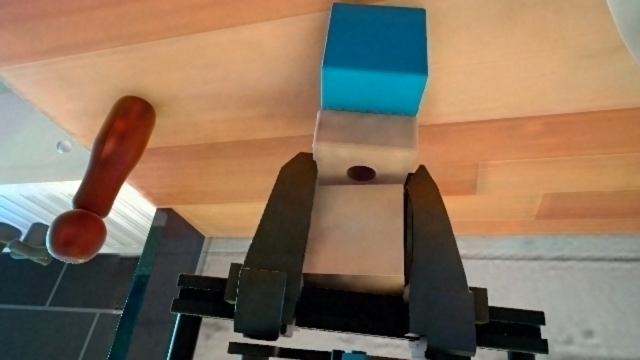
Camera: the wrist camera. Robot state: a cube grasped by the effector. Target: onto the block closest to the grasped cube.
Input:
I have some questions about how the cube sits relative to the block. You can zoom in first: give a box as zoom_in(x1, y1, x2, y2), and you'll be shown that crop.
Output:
zoom_in(290, 80, 530, 320)
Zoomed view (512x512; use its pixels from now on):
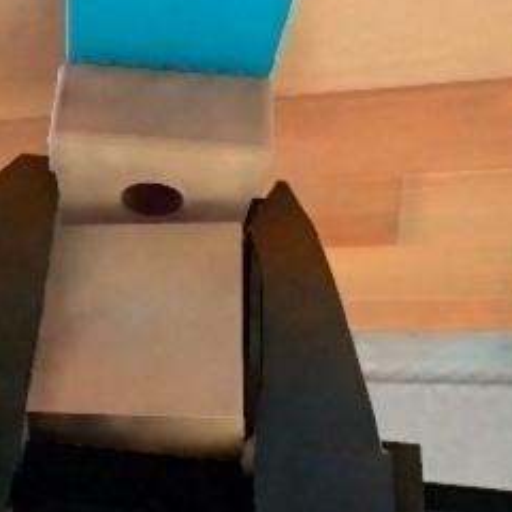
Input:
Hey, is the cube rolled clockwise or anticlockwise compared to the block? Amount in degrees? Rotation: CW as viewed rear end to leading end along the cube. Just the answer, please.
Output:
Anticlockwise, 11°
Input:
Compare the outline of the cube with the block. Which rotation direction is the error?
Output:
Counterclockwise
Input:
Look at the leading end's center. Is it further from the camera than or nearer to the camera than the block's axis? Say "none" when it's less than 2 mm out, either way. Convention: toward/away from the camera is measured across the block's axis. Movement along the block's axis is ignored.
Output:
Further
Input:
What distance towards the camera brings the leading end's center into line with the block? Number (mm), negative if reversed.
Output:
11.8
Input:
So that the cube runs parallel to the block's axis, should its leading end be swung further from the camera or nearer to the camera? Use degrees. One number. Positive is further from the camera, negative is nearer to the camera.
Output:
-4
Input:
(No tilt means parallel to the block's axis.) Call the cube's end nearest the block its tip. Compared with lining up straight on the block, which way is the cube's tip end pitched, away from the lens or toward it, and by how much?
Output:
Away from the lens, 4°
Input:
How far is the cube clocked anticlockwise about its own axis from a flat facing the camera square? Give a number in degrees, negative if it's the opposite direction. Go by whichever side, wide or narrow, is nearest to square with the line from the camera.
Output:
9
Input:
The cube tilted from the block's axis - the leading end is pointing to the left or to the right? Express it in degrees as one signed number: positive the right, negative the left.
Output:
0
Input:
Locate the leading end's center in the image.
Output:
(146, 278)
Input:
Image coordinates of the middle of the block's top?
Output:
(152, 204)
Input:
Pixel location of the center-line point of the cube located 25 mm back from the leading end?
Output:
(134, 432)
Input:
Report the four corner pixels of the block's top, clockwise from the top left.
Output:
(46, 134), (277, 154), (240, 263), (51, 245)
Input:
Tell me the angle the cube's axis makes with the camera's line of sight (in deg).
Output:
58°
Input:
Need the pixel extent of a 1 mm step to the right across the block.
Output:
6.9
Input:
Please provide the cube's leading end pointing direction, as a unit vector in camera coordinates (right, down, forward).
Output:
[0.12, -0.80, 0.58]
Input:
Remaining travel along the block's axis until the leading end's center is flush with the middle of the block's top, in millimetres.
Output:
5.8 mm
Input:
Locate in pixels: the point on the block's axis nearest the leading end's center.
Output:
(149, 239)
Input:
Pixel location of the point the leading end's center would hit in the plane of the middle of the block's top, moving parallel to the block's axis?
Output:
(148, 245)
